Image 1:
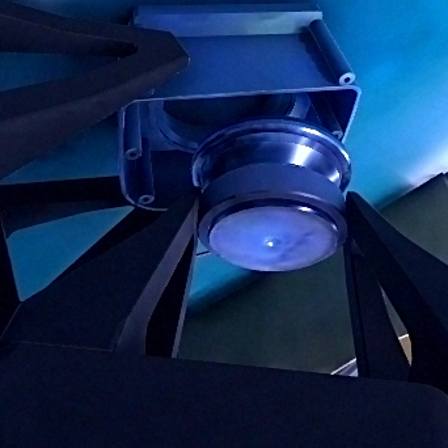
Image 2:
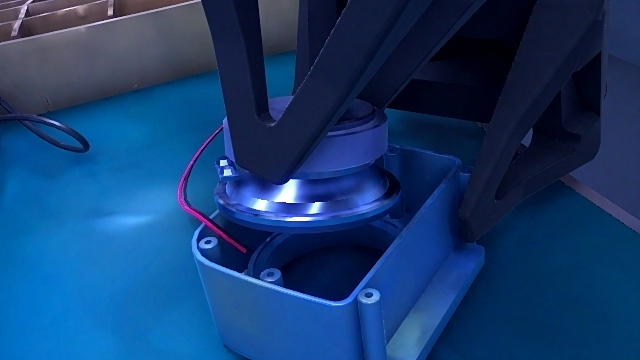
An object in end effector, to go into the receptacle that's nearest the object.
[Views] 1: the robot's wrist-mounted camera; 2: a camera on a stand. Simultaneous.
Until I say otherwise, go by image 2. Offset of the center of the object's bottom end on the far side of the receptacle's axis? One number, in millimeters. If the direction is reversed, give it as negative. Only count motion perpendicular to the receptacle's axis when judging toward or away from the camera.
-8.3
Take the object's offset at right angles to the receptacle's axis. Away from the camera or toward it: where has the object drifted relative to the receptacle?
Toward it
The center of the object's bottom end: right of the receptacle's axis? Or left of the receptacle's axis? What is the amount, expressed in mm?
4.8 mm left
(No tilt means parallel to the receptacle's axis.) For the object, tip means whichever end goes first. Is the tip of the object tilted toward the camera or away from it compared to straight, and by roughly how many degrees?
Toward the camera, 12°
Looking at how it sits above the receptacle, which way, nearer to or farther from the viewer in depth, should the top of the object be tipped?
Toward the viewer
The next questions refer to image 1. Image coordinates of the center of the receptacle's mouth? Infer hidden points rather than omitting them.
(237, 154)
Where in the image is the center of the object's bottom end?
(270, 167)
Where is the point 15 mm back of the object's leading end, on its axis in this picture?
(271, 207)
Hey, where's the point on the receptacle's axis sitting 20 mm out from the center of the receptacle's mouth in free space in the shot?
(251, 204)
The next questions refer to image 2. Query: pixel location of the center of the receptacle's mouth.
(324, 201)
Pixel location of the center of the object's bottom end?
(307, 197)
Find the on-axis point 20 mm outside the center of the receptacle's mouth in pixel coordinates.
(316, 144)
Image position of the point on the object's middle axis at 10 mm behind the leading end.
(306, 164)
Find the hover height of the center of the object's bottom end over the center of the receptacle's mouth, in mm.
7.6
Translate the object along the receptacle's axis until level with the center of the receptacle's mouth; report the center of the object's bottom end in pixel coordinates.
(311, 219)
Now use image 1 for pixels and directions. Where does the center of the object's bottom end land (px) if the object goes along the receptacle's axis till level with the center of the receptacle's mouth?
(264, 149)
